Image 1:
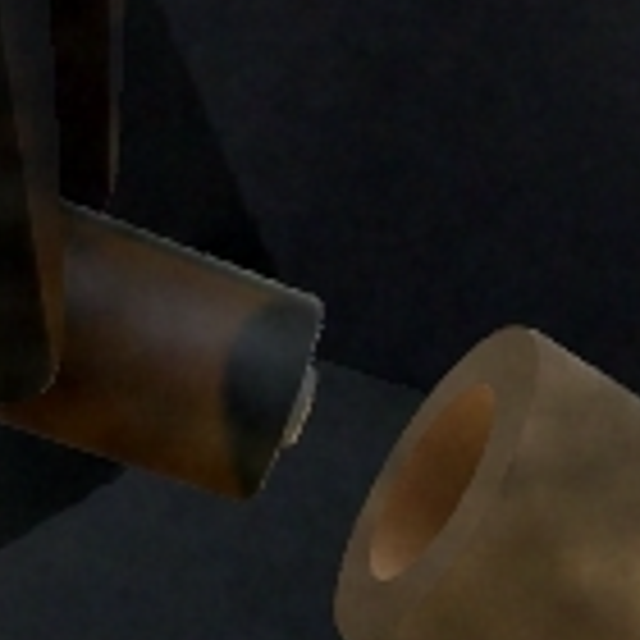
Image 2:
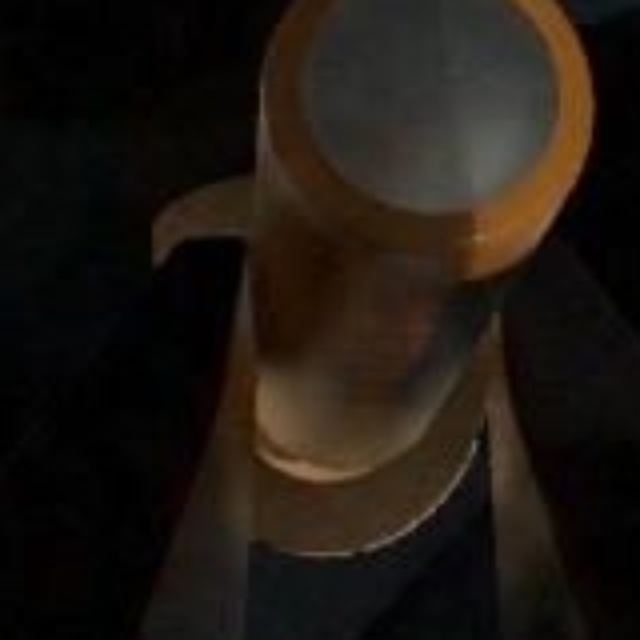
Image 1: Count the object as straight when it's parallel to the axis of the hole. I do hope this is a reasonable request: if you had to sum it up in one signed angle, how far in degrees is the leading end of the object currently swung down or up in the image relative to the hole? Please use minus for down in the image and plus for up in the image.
+10°
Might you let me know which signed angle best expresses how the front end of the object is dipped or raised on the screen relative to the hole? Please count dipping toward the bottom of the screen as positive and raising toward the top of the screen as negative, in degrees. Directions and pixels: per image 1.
-10°
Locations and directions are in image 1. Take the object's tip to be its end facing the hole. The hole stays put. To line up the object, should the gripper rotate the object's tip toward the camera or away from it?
Rotate the tip 6° away from the camera.
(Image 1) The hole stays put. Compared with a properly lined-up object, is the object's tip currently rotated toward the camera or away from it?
The tip is rotated 6° toward the camera.
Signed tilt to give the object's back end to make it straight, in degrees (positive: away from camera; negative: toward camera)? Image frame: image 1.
-6°
